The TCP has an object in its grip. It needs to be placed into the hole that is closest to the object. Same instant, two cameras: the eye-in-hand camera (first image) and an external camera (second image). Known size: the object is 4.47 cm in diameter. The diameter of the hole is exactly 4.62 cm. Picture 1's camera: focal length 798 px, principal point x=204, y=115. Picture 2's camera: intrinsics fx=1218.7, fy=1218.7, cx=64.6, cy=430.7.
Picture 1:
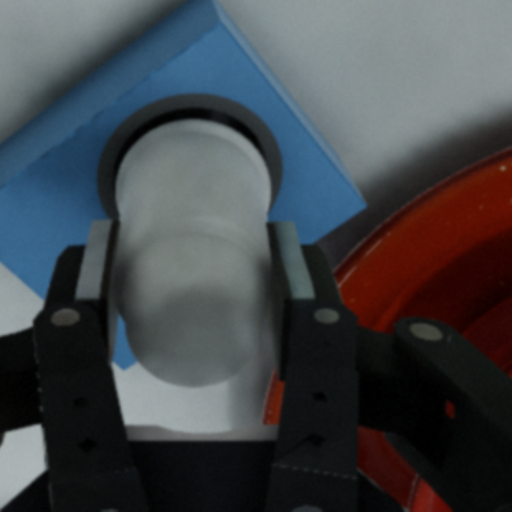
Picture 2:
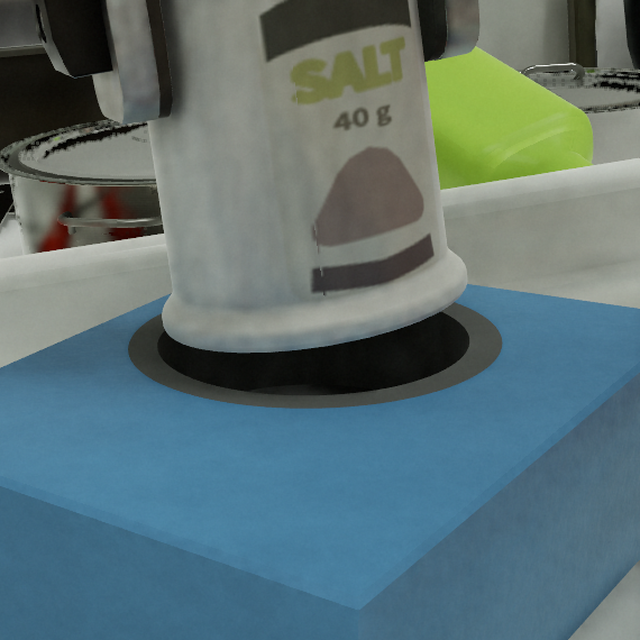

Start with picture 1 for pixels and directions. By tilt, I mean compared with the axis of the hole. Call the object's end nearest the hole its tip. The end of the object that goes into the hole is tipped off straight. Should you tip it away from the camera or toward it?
toward

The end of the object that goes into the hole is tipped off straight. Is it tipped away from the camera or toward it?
away

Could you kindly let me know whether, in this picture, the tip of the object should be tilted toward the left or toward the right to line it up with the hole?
The tip should be tilted toward the left.

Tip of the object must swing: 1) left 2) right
1

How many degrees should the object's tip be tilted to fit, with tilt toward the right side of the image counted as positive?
-4.9°

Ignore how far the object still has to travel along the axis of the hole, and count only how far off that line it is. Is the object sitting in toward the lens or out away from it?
out

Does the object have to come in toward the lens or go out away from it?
in

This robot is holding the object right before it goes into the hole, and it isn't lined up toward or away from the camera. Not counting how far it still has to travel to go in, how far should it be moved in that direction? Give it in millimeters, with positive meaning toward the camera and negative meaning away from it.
+0.7 mm
